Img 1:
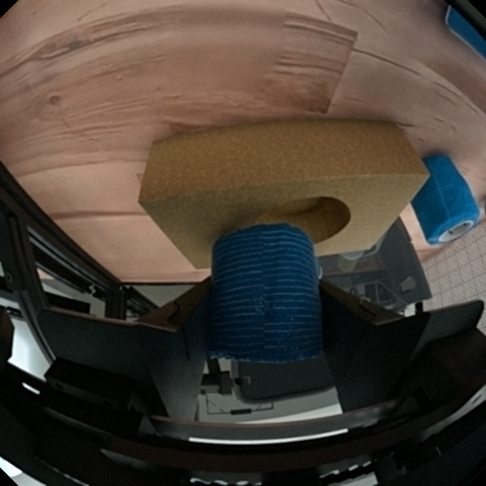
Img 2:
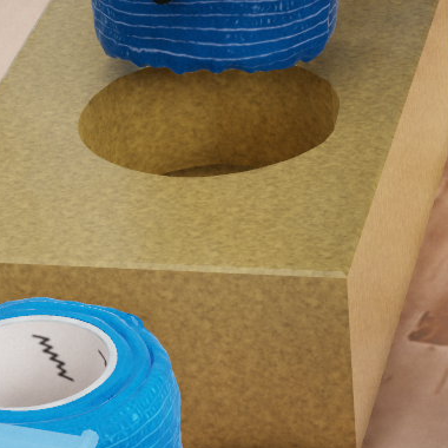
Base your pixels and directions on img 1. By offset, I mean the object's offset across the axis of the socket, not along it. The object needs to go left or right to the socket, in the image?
Right
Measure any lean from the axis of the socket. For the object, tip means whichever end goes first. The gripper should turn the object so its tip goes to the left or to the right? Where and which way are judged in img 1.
So the tip goes to the left.
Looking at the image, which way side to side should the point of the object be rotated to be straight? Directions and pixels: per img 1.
Left
